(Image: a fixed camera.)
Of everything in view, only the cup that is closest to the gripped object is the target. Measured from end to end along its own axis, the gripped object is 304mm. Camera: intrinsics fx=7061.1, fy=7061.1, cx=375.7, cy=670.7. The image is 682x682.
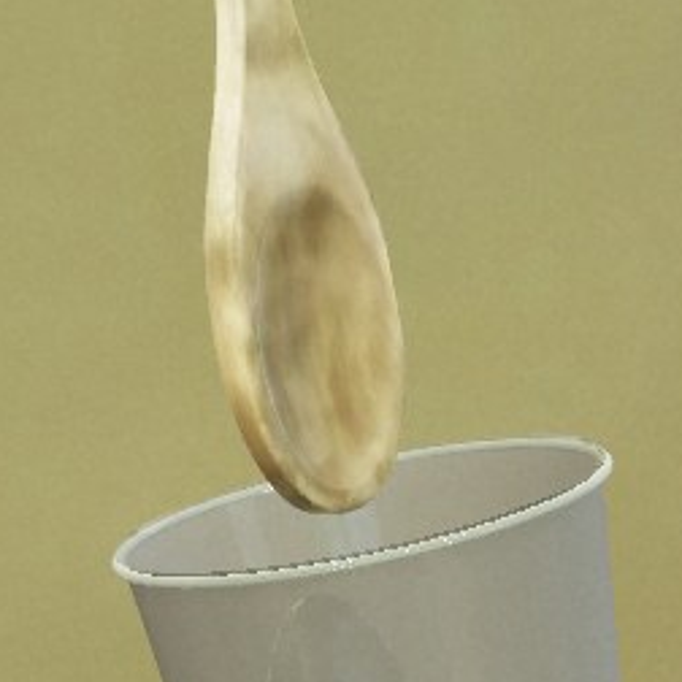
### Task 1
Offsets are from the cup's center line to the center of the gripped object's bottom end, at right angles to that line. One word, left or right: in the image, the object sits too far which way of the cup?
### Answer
left
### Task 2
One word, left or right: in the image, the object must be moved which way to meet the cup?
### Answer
right
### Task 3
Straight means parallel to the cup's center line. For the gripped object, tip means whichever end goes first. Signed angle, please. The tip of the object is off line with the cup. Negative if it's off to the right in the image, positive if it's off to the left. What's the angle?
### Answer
3°
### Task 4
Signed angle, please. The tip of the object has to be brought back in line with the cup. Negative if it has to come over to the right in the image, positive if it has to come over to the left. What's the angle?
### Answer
-3°
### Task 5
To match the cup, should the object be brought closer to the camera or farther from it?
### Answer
Farther
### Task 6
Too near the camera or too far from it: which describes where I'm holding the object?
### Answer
Too near the camera.
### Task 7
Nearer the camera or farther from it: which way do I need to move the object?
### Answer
Farther from it.
